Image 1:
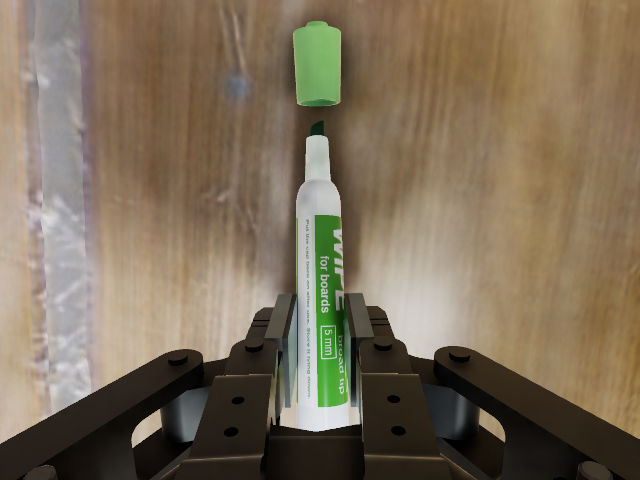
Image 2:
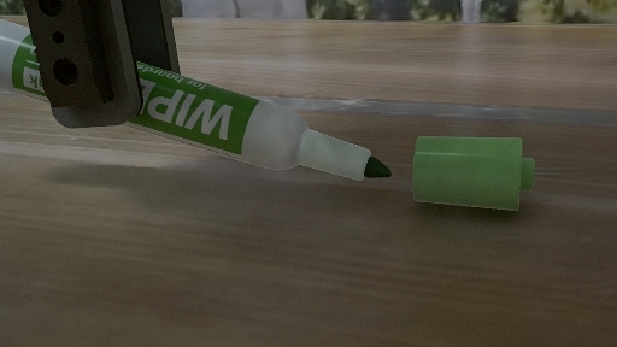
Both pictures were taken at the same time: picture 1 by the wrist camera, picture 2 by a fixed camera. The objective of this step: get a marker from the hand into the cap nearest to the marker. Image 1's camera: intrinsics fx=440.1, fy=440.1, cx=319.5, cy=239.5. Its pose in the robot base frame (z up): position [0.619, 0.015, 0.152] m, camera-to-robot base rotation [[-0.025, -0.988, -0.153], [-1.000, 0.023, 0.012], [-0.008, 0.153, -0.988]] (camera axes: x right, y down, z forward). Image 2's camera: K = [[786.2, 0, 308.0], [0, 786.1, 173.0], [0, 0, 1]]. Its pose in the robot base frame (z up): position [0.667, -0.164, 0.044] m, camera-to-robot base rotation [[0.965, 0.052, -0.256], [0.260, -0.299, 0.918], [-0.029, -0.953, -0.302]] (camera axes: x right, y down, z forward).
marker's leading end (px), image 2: (391, 174)
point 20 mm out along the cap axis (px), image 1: (320, 159)
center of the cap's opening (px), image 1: (318, 103)
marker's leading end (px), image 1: (319, 120)
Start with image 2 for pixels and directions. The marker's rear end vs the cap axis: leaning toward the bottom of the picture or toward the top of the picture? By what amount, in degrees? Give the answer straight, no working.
up, 14°
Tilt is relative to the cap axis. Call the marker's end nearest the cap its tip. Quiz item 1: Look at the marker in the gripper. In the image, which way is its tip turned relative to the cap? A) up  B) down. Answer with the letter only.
B
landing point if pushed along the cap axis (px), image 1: (318, 103)
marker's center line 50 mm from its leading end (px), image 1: (321, 256)
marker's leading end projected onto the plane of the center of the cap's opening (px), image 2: (416, 175)
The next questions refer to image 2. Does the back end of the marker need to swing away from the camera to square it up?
Yes
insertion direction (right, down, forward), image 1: [-0.02, -0.99, -0.15]
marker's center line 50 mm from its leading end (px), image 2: (202, 116)
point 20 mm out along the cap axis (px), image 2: (335, 164)
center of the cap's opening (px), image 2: (416, 168)
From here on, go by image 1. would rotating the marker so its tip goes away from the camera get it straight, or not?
no
